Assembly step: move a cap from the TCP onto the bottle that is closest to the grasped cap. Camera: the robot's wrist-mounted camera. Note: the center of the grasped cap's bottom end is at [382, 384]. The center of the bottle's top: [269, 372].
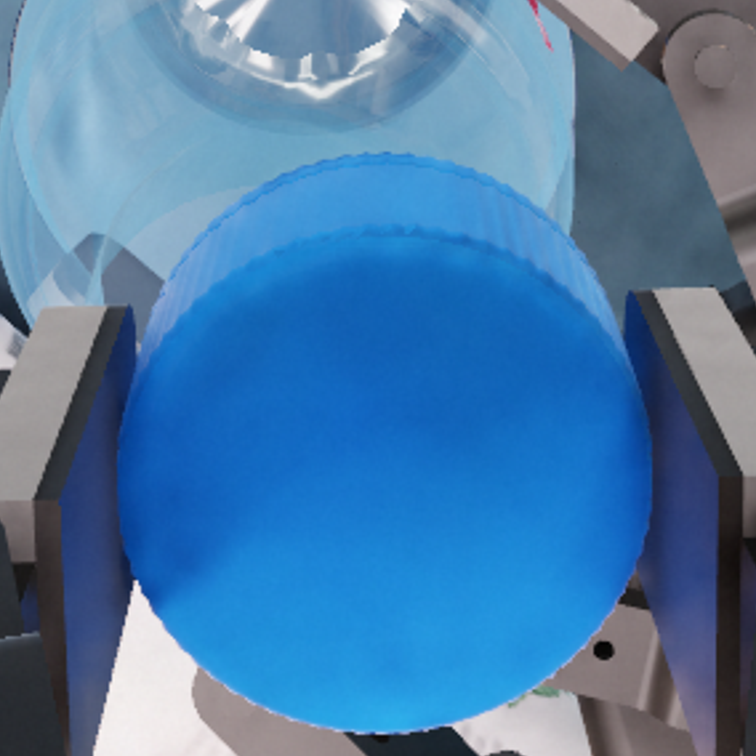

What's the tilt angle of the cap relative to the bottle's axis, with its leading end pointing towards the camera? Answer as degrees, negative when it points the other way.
-3
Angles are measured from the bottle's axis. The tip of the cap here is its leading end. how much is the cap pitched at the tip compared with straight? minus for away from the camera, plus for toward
-3°
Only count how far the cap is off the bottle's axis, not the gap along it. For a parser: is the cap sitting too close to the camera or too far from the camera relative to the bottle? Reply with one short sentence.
It is too close to the camera.
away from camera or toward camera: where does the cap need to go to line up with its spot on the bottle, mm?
away from camera, 1 mm
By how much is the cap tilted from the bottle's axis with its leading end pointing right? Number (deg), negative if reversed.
+1
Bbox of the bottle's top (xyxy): [73, 187, 464, 549]
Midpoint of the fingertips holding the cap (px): [384, 440]
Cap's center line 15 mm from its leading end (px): [385, 462]
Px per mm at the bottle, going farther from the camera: 10.8
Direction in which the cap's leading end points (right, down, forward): [-0.05, -0.16, 0.99]
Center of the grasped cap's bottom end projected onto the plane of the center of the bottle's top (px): [381, 363]
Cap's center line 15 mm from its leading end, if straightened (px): [387, 471]
